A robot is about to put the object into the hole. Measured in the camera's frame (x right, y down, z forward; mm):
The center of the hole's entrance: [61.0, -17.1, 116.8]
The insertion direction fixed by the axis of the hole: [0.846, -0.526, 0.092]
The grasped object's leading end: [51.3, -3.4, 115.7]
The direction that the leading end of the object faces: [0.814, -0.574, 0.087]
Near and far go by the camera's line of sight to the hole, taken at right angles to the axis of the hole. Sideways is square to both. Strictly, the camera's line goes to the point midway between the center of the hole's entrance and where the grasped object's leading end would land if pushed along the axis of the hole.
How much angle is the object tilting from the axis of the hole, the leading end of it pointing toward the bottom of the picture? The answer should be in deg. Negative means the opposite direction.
-3

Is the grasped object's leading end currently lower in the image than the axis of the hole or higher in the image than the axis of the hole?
Lower

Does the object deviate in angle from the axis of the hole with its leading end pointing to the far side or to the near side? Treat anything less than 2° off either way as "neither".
neither
